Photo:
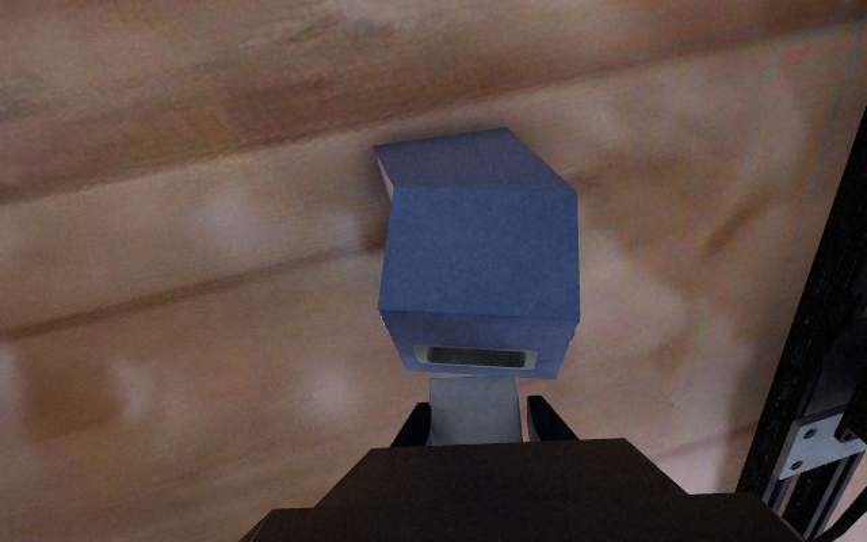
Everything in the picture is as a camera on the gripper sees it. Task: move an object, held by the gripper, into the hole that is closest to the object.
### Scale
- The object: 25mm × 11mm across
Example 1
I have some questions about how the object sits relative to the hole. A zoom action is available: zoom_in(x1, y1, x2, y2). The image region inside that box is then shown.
zoom_in(350, 260, 560, 470)
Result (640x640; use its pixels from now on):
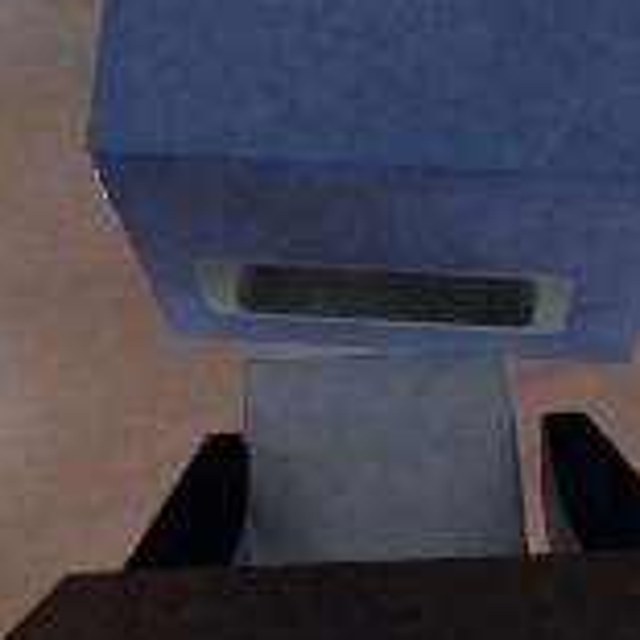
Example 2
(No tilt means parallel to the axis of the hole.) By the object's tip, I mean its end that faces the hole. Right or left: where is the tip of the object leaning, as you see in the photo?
left
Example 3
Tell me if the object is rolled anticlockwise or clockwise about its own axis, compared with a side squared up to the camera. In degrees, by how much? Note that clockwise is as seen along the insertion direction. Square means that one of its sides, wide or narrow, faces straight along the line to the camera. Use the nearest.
Anticlockwise, 0.5 deg
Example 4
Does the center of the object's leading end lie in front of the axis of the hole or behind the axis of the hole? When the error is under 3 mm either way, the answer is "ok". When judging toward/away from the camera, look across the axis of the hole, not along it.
In front
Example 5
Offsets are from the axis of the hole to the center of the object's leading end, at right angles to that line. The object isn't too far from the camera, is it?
No, it isn't.
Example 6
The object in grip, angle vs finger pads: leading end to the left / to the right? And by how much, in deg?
Right, 0.1 deg
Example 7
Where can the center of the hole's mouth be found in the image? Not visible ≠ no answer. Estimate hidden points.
[382, 296]
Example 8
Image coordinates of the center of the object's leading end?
[375, 362]
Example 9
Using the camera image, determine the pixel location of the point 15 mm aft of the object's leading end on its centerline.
[385, 523]
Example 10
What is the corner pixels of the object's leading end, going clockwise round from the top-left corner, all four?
[239, 355], [509, 341], [504, 369], [250, 382]
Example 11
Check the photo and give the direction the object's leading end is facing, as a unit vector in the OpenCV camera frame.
[-0.03, -0.91, 0.41]
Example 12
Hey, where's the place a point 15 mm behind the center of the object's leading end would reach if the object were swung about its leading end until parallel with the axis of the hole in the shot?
[366, 522]
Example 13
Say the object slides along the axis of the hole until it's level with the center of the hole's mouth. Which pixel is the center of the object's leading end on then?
[380, 280]
